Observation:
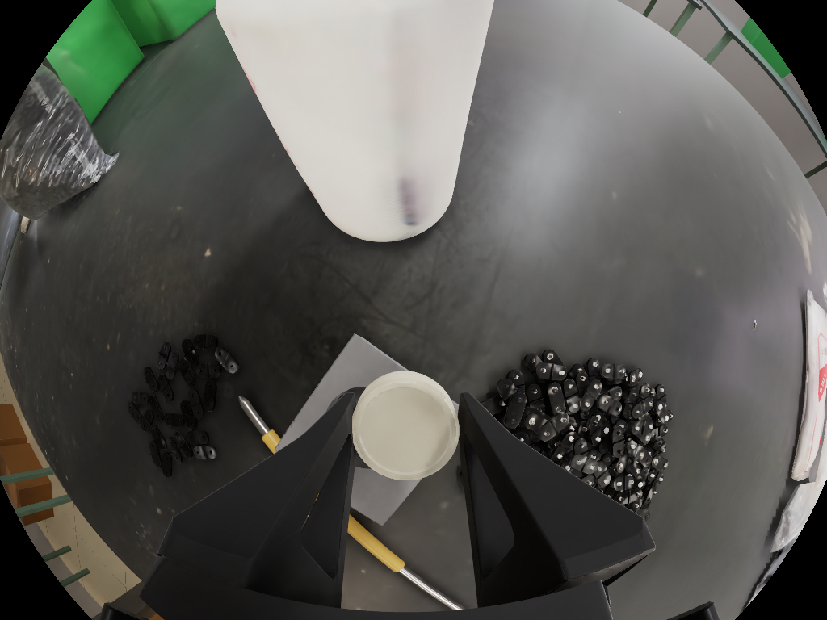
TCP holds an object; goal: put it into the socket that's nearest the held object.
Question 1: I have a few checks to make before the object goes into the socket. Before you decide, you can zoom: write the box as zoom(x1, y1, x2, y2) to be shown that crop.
zoom(220, 240, 520, 540)
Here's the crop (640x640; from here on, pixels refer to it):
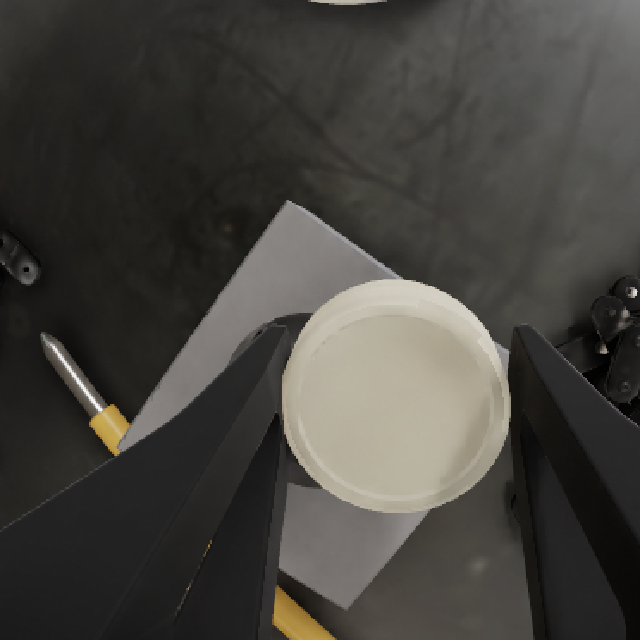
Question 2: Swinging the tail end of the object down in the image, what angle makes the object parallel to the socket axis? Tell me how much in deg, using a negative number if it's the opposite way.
-1
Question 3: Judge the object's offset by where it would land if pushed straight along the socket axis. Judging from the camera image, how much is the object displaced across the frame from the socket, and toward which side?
20 mm toward the right
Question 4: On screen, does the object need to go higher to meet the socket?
No
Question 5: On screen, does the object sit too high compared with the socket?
Yes
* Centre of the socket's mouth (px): (312, 403)
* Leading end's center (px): (396, 379)
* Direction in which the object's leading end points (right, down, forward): [-0.01, 0.15, 0.99]
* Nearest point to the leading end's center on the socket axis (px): (293, 431)
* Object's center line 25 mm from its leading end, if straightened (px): (394, 408)
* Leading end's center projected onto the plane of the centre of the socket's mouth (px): (397, 359)
